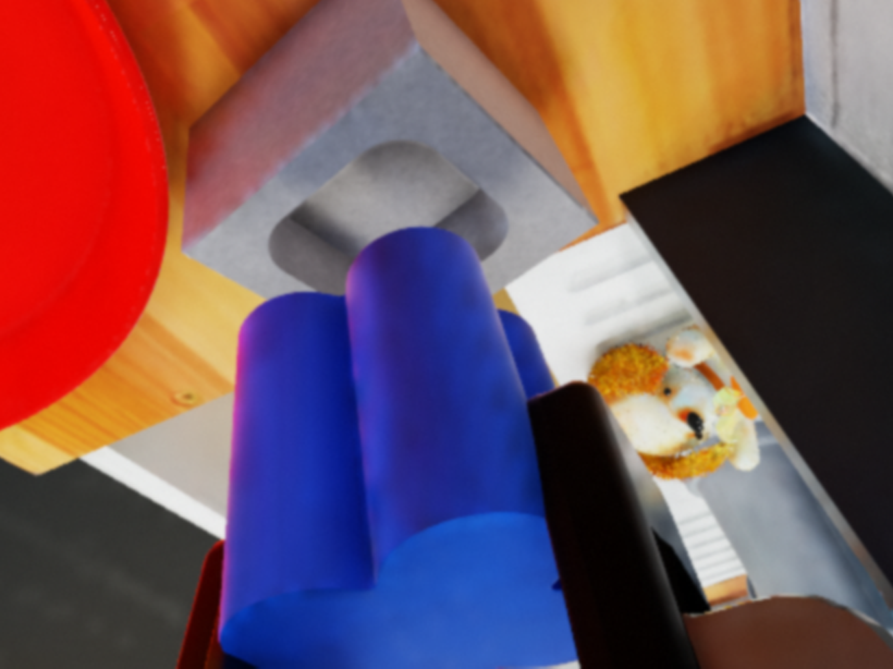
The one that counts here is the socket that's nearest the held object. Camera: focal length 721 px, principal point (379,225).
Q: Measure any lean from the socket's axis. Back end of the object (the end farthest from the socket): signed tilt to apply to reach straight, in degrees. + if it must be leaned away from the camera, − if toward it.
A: 6°

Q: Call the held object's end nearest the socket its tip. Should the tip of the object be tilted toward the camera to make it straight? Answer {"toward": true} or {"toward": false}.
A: {"toward": true}

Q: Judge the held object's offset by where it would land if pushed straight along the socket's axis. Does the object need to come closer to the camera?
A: No.

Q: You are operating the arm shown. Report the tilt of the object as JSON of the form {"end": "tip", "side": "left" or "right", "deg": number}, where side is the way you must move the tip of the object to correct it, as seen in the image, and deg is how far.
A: {"end": "tip", "side": "left", "deg": 2}

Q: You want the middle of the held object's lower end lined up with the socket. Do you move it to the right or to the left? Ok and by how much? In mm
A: Right, 3.5 mm

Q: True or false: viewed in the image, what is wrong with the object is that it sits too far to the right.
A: False

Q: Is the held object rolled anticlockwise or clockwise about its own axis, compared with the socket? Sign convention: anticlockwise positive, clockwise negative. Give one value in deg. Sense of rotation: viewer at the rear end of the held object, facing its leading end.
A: -10

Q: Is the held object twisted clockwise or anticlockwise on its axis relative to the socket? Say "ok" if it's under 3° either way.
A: Clockwise

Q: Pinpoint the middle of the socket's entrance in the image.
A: (391,239)

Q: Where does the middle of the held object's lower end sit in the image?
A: (392,345)

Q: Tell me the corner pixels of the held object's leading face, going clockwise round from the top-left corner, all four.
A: (210,330), (439,201), (555,357), (356,453)

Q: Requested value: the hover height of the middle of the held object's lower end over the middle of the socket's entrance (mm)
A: 29.8 mm

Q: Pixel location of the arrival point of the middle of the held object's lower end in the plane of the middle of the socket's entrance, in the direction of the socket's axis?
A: (363,207)
